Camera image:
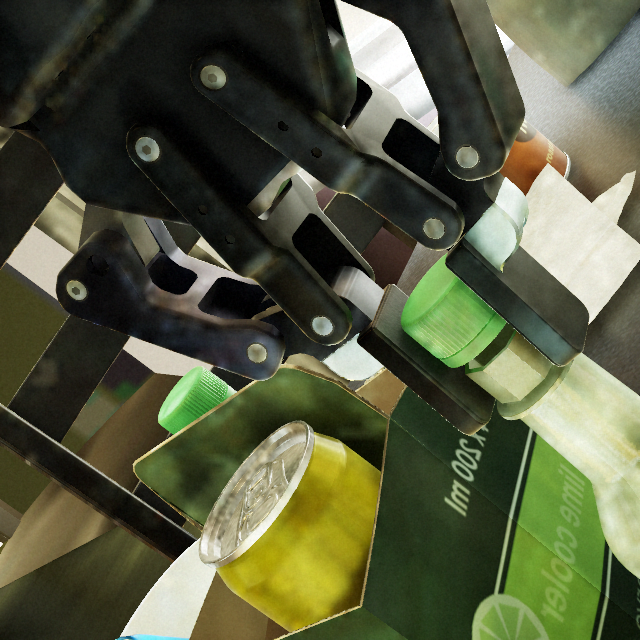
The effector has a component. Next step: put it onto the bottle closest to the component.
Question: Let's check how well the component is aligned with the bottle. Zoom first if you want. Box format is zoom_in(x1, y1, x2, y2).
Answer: zoom_in(410, 250, 550, 390)
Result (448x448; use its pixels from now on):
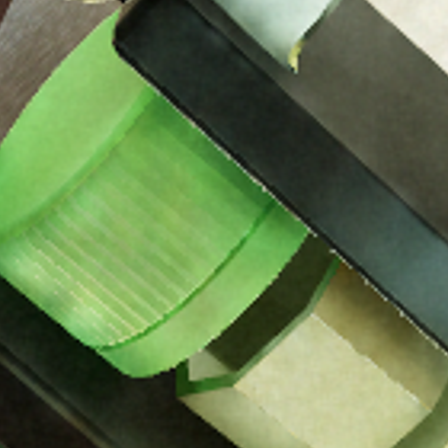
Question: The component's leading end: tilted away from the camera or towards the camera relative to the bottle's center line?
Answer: Towards
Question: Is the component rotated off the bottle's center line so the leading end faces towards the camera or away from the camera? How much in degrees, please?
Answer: Towards, 3 degrees
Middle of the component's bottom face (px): (235, 237)
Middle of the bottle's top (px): (266, 284)
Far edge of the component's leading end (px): (194, 204)
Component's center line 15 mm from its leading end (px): (85, 115)
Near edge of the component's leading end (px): (279, 273)
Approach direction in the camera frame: [0.76, 0.59, 0.27]
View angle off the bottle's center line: 69 degrees
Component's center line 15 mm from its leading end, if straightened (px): (86, 116)
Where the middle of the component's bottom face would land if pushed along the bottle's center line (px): (270, 266)
